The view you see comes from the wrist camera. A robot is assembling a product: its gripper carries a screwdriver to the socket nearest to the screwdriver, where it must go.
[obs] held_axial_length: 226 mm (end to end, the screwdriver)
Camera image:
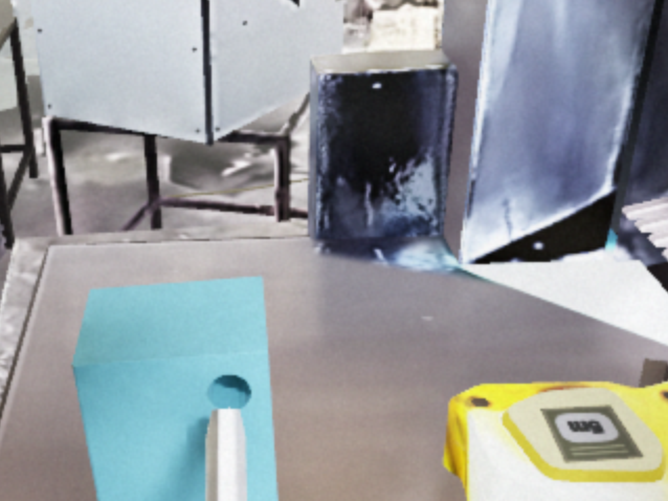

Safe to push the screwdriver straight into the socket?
No. Shift the screwdriver 4 mm further from the camera. Then push it straight in.
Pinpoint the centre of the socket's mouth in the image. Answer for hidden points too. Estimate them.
(228, 393)
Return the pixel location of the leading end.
(225, 410)
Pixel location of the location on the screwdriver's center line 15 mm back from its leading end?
(225, 449)
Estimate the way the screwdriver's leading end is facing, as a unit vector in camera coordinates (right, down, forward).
[0.03, -0.52, 0.86]
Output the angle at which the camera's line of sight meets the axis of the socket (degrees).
33
